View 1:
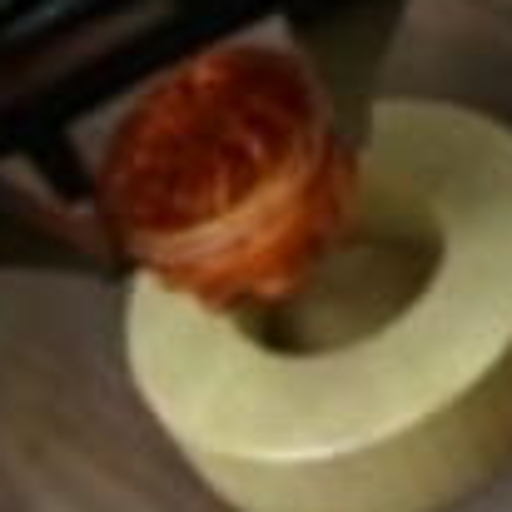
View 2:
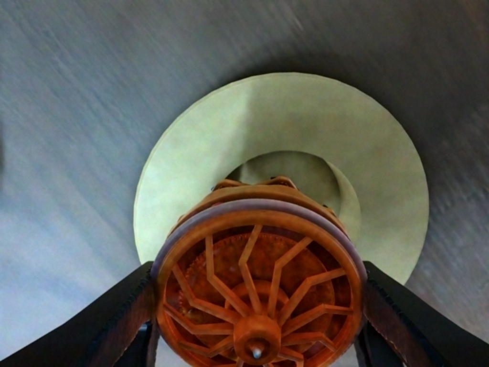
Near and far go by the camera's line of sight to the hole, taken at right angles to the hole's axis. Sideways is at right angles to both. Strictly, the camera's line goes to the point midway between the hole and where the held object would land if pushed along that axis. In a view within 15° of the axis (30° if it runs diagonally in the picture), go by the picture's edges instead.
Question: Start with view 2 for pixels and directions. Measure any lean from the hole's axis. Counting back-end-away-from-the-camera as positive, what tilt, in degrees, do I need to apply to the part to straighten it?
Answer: -3.5 degrees
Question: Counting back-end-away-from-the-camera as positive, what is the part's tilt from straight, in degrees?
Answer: 3.5 degrees
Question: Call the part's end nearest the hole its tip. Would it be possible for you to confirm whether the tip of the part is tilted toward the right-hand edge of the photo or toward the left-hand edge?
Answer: It is tilted toward the right-hand edge.
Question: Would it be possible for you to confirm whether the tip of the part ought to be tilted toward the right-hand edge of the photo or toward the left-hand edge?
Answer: It ought to be tilted toward the left-hand edge.
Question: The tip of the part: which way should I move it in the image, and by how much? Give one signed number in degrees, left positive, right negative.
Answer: 6.8°
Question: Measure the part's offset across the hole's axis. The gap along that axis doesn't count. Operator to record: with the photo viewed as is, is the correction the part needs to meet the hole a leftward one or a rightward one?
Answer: Rightward
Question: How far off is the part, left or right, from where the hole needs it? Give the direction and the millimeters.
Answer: 11 mm left
